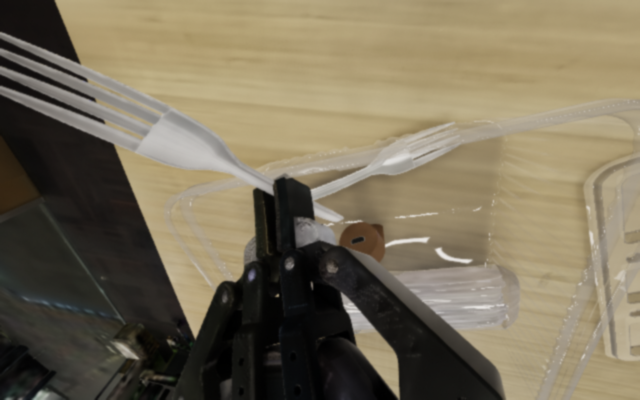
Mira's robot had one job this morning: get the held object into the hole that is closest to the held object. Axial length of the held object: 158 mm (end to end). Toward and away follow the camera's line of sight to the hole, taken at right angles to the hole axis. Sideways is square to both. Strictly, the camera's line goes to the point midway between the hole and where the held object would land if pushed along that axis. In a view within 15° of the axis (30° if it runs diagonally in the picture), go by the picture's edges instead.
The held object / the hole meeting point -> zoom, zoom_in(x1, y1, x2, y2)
zoom_in(300, 170, 400, 270)
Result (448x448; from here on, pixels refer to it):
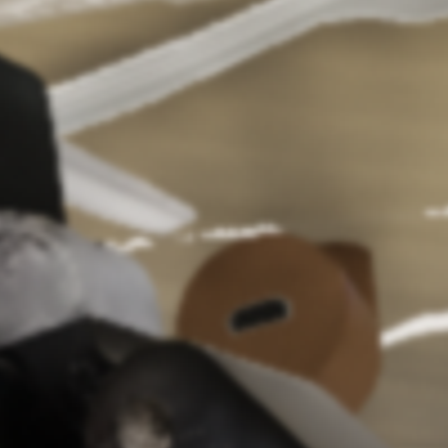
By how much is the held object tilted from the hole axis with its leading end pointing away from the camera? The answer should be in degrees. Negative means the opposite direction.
4
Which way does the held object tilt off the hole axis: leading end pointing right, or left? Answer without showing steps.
Right
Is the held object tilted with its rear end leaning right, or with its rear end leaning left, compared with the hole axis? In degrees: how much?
Left, 13 deg
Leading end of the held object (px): [180, 223]
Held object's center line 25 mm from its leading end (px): [89, 180]
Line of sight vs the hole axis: 31 deg
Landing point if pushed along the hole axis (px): [260, 311]
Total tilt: 14 deg
